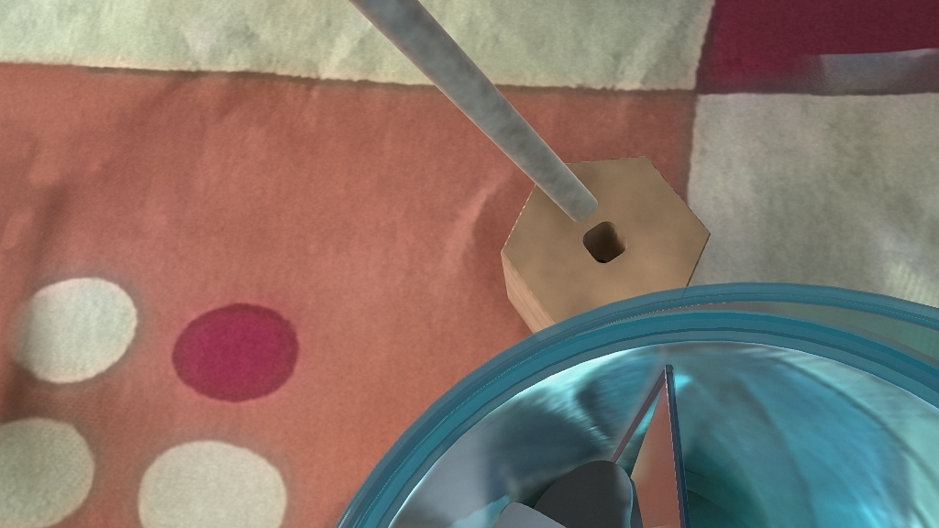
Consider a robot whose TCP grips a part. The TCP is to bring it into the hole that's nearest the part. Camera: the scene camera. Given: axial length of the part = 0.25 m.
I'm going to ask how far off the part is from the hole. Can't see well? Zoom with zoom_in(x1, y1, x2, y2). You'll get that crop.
zoom_in(470, 150, 640, 320)
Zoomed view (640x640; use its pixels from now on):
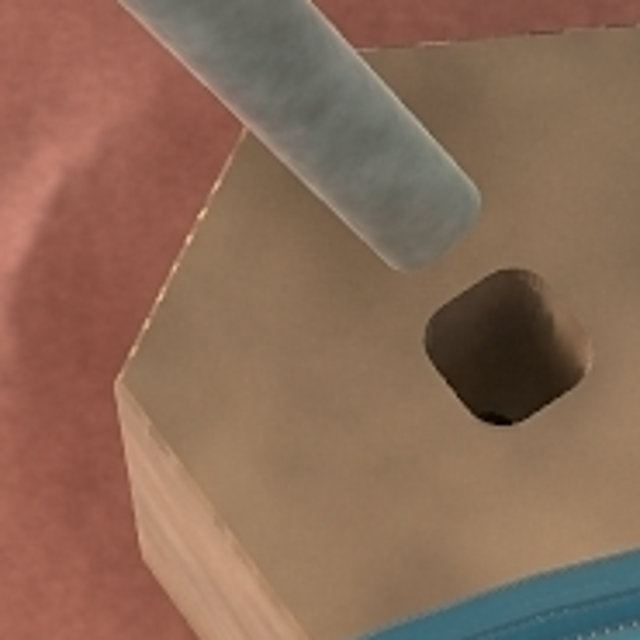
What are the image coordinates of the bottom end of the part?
[421, 212]
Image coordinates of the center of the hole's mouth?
[508, 346]
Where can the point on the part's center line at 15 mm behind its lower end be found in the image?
[331, 118]
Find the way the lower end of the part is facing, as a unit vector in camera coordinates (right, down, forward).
[0.44, 0.29, 0.85]
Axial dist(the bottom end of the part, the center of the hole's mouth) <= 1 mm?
No
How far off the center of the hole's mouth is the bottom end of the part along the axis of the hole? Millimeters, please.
21.4 mm
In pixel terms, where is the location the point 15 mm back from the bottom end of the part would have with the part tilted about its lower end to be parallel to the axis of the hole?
[431, 109]
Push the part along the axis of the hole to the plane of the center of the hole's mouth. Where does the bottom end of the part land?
[408, 336]
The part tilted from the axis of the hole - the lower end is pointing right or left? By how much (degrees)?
20.9° right
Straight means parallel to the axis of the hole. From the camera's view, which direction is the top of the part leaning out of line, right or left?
Left
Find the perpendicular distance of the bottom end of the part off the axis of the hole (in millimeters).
6.4
